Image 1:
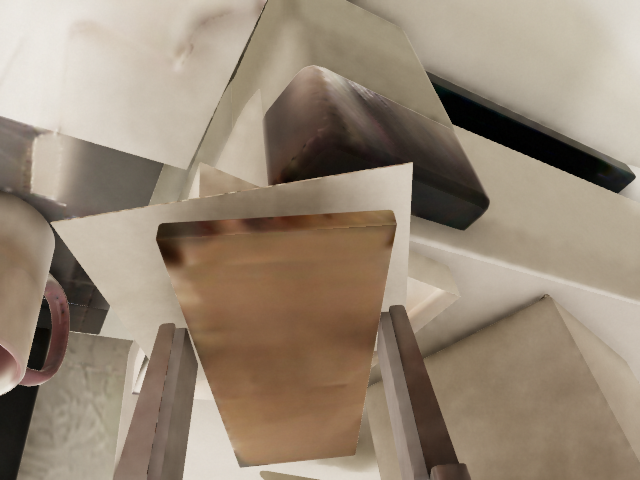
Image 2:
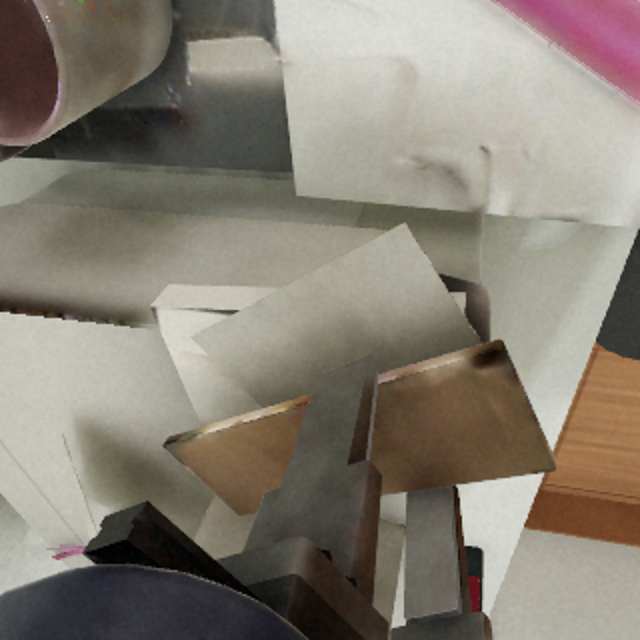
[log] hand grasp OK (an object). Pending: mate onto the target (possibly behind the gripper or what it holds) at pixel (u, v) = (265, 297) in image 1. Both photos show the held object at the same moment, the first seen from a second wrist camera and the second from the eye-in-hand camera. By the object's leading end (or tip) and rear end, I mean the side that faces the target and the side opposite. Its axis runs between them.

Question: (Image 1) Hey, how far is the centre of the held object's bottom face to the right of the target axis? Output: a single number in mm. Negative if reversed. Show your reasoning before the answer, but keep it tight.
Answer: Leading end at (292, 368), target at (265, 297)
Gap along the axis ≈ 24.0 mm
Pushed straight on, it lands at (285, 307)
Its miss has a component of 19.4 px to the right
Scale that way ≈ 2.86 px/mm
Offset = 19.4 / 2.86 = 6.8 mm
=> 6.8
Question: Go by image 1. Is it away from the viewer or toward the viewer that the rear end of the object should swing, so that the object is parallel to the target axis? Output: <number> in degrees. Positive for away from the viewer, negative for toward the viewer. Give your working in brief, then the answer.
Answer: Leading end at (292, 368)
10 mm back along its center line: (293, 396)
If it were straight, that would be at (295, 397)
The difference has a component of 0.3 px toward the viewer
At about 1.41 px/mm, that's 0.3 / 1.41 = 0.2 mm
Its rear end leans asin(0.2 / 10) = 1° that way, so its leading end points away from the viewer
=> 1
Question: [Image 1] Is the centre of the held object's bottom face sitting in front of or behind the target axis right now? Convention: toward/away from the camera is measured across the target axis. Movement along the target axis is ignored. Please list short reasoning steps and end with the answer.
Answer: Image 1: leading end at (292, 368), target at (265, 297)
Image 2: leading end at (341, 445), target at (362, 383)
Let g be the gap along the axis, d the offset away from image 1's camera, and s the offset to the right in image 1
s ≈ 6.8 mm
In image 1 it looks 23.6 mm out along the axis: 0.81 g + 0.59 d - 0.01 s = 23.6
In image 2 it looks -1.4 mm across the axis (right is positive): -0.78 d + 0.63 s = -1.4
Solving: g = 23.9 mm, d = 7.3 mm
=> behind
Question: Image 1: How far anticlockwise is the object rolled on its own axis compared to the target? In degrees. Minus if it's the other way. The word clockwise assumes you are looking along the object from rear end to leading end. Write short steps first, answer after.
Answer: Across its leading end, its midline runs from (210, 374) to (373, 362)
Matched to the target, that would run from (211, 377) to (373, 358)
So it's rolled about 5° clockwise
=> -5
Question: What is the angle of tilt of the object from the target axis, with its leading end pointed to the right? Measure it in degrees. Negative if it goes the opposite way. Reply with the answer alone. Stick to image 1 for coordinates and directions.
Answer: 3
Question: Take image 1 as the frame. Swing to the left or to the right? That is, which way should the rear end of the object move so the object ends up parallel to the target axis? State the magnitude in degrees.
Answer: right, 3°
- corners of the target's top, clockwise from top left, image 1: (48, 222), (413, 162), (404, 345), (167, 386)
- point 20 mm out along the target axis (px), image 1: (269, 348)
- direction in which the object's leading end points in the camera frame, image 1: [-0.07, -0.73, 0.68]
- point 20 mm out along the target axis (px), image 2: (352, 422)
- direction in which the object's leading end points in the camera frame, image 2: [0.20, -0.61, 0.76]
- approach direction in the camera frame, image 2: [0.19, -0.66, 0.72]
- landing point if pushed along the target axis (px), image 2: (354, 399)
